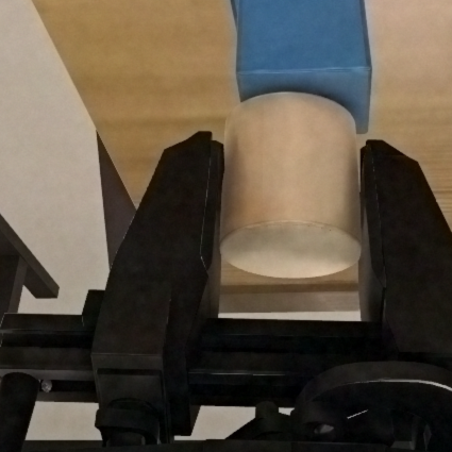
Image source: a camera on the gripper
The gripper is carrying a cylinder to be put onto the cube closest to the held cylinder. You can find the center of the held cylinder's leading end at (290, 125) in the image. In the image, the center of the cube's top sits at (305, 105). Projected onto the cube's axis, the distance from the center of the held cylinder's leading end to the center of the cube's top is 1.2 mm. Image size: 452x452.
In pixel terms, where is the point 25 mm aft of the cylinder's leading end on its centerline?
(289, 233)

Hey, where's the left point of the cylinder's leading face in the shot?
(225, 124)

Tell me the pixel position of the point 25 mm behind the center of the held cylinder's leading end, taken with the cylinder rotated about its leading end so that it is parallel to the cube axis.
(291, 233)

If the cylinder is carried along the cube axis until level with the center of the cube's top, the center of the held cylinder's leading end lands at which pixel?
(290, 120)

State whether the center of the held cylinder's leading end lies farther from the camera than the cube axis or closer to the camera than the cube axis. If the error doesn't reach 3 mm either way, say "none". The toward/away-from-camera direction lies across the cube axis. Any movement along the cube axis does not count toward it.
Farther
